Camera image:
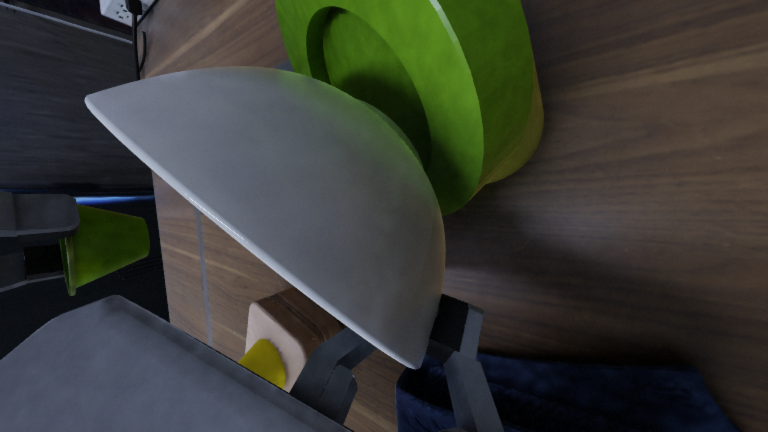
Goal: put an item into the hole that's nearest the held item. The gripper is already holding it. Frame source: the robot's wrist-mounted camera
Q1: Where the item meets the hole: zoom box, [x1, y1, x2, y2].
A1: [180, 0, 540, 360]
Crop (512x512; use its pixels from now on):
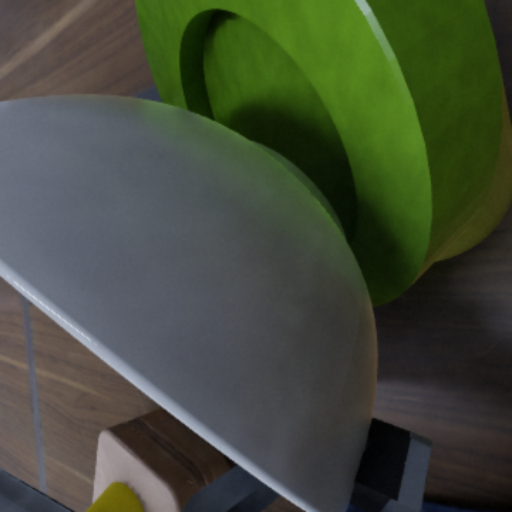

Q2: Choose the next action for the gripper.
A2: Swing the item's rear end 7.9° toward the top of the picture and 2.7° further from the camera, pivoting on its leading end. Shift the item 17.4 mm toward the top of the picture and 3.0 mm nearer to the camera. Then push it straight in.
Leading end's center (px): (278, 215)
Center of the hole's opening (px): (261, 161)
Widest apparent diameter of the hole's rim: 282 px
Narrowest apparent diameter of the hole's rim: 127 px
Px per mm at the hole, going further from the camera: 1.4
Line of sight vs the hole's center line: 62.4°
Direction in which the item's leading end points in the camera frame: [0.61, -0.73, 0.30]
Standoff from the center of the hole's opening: 4.6 mm
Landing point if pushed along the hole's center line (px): (287, 208)
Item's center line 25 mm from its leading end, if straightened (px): (223, 256)
